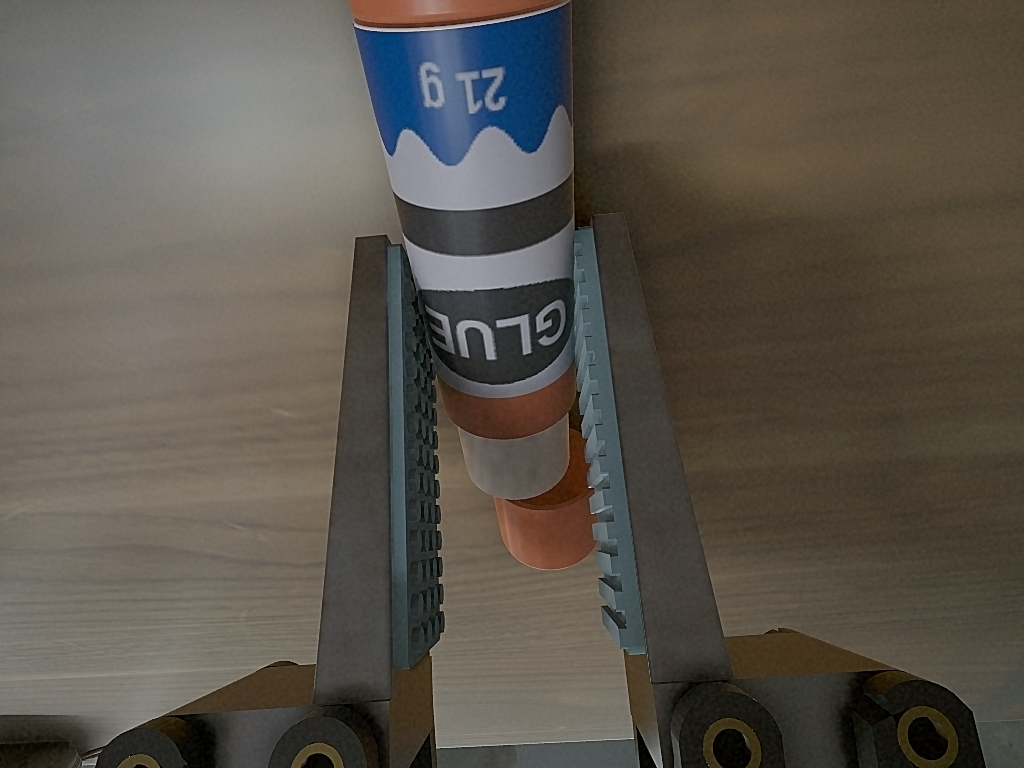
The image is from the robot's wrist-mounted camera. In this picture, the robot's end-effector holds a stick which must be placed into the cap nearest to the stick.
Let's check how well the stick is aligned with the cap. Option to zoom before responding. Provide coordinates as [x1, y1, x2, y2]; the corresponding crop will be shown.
[230, 100, 760, 630]
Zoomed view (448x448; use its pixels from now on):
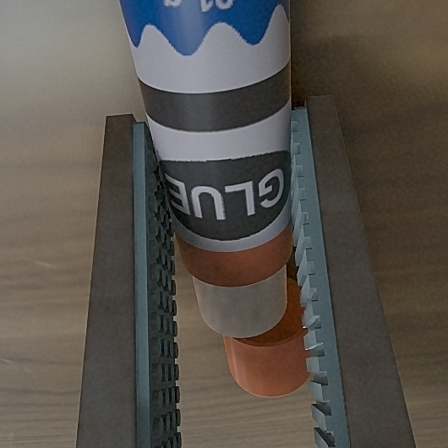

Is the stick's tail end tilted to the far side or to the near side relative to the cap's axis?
Near side

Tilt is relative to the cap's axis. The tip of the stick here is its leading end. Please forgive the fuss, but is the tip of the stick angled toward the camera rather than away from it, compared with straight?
No

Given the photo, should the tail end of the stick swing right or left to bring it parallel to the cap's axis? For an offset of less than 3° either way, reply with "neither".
neither

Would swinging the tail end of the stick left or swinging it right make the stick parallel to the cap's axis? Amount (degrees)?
1° left

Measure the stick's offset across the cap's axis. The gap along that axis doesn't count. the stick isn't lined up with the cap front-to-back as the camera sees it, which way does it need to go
back, away from the camera
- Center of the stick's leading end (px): (243, 302)
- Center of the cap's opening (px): (265, 307)
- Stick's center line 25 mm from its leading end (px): (234, 229)
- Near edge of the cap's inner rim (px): (270, 342)
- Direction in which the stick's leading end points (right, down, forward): [0.09, 0.74, 0.66]

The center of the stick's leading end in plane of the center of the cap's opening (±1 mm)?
No
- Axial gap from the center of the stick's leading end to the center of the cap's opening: 5.8 mm
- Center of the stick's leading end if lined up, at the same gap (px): (264, 293)
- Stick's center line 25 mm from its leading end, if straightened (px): (232, 227)
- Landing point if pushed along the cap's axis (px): (245, 316)
